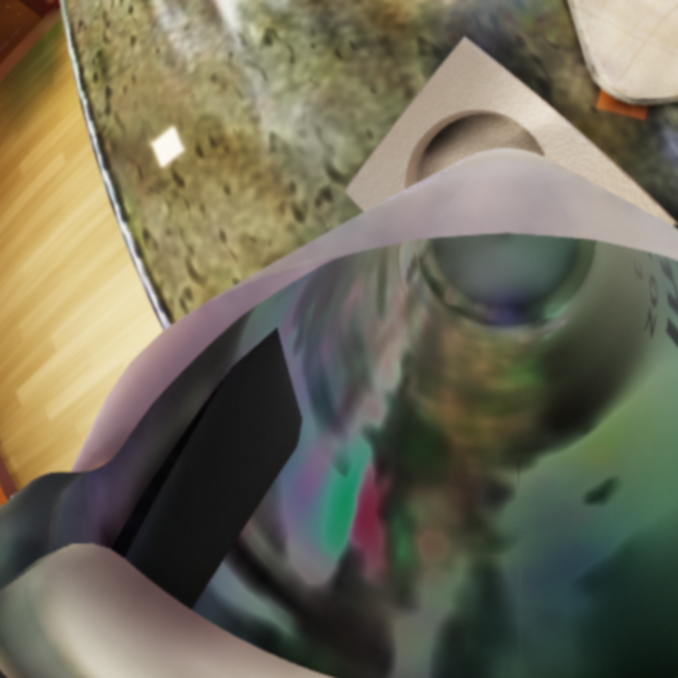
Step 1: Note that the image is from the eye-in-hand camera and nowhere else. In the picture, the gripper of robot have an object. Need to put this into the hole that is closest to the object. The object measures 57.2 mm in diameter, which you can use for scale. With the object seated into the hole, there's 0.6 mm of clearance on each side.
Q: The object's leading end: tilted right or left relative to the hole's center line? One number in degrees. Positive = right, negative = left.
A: -13
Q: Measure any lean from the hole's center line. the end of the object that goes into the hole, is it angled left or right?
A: left
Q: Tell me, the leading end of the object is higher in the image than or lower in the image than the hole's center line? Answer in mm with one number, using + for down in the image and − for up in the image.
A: 15.7
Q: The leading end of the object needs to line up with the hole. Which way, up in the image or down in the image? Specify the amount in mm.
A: 15.7 mm up
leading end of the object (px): (505, 235)
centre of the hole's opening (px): (475, 186)
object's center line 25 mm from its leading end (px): (505, 253)
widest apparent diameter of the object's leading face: 153 px
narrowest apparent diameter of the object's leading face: 149 px
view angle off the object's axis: 12°
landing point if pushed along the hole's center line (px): (519, 228)
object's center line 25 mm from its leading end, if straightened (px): (485, 246)
